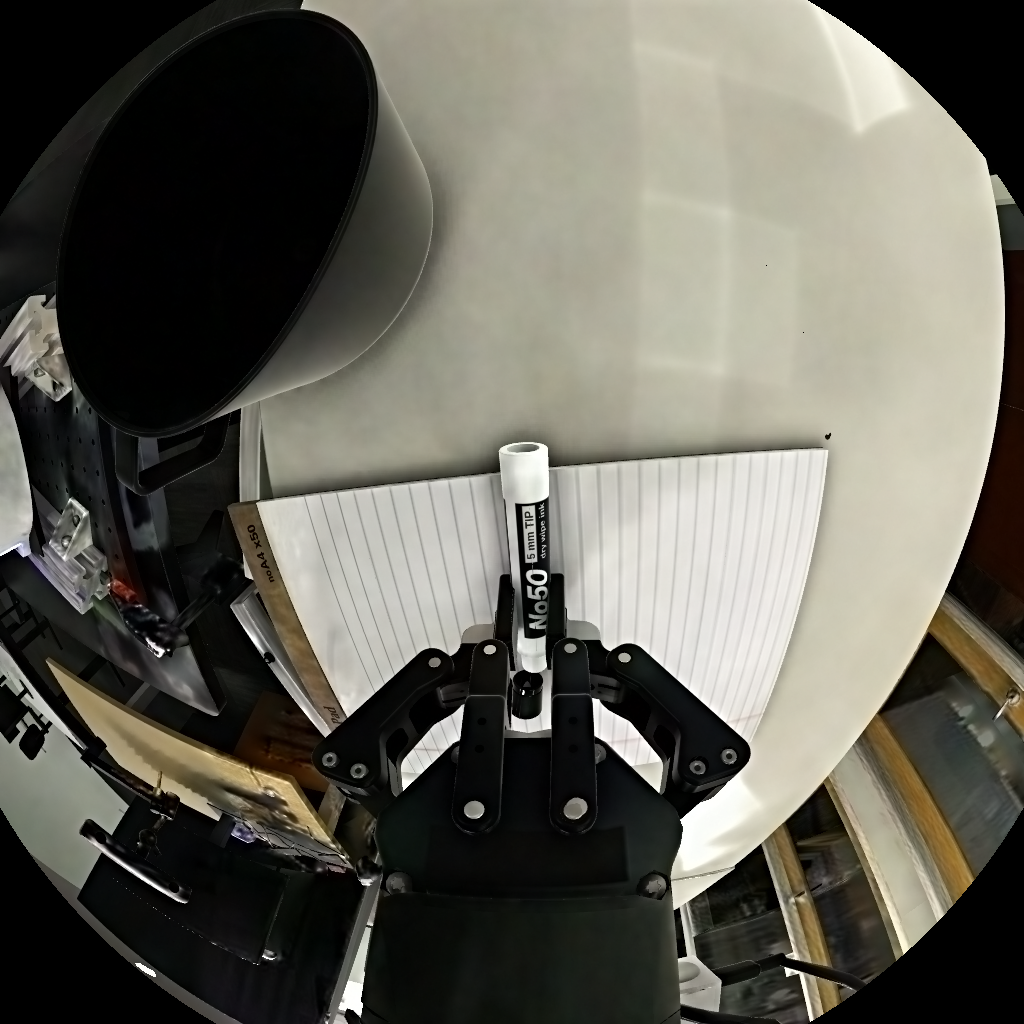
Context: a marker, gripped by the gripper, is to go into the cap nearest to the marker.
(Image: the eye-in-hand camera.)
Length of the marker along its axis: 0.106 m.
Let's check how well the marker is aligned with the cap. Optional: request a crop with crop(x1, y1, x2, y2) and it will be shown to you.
crop(450, 590, 600, 740)
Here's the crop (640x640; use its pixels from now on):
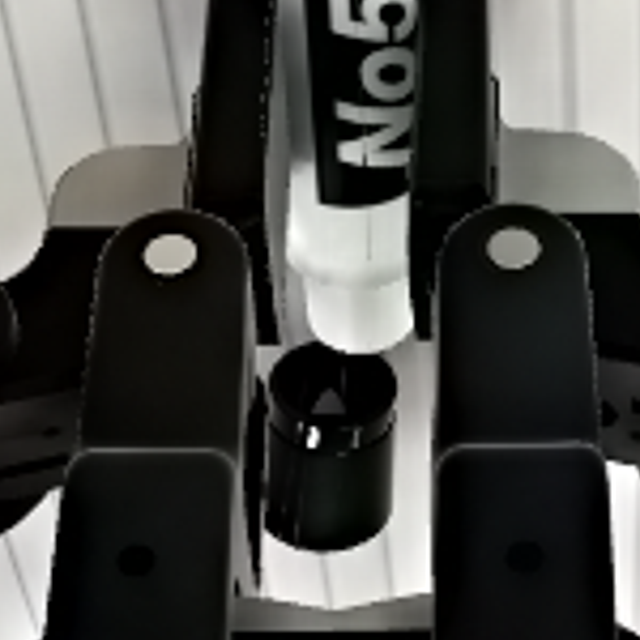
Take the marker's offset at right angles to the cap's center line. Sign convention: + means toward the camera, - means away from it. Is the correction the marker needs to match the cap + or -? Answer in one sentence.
The correction is -.
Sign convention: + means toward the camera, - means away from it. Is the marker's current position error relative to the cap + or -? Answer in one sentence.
The error is +.
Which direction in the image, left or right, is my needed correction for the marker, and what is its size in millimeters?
Left, 3 mm
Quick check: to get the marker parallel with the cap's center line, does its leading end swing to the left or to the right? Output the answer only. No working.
Left
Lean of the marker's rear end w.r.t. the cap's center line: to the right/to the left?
Left
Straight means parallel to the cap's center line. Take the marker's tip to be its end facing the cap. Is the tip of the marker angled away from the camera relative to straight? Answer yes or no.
yes
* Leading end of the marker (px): (361, 315)
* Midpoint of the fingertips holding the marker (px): (347, 1)
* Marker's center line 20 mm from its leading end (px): (355, 186)
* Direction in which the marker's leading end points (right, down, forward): [0.07, 0.91, 0.41]
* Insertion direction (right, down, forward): [-0.04, 0.92, 0.38]
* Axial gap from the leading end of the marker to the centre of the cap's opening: 13 mm
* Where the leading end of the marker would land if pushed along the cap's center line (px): (354, 392)
